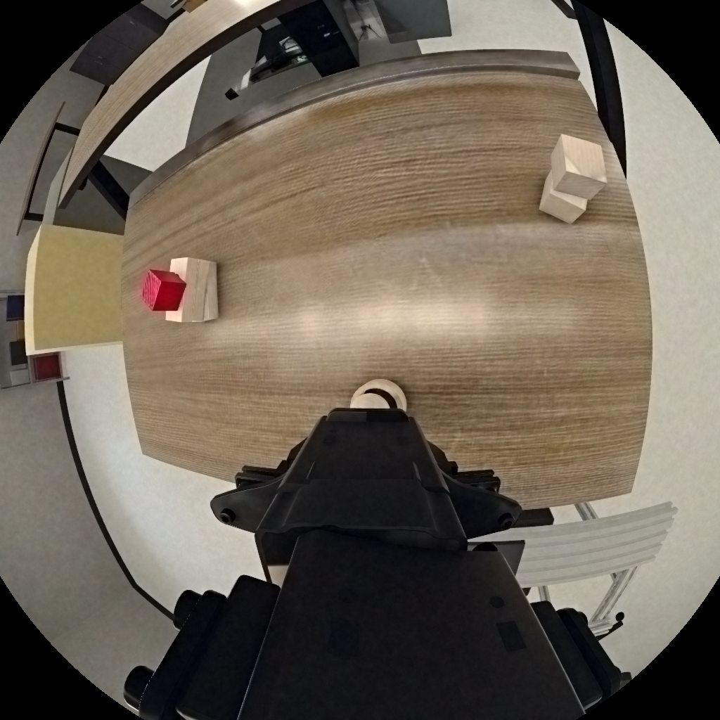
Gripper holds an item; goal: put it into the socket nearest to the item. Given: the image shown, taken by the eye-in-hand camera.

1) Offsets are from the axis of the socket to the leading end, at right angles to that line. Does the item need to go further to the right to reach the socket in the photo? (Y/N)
Y

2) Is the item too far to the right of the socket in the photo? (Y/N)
N

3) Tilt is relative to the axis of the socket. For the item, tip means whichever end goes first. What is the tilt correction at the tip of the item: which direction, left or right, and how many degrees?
Right, 16°

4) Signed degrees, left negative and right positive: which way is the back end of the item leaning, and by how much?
+16°
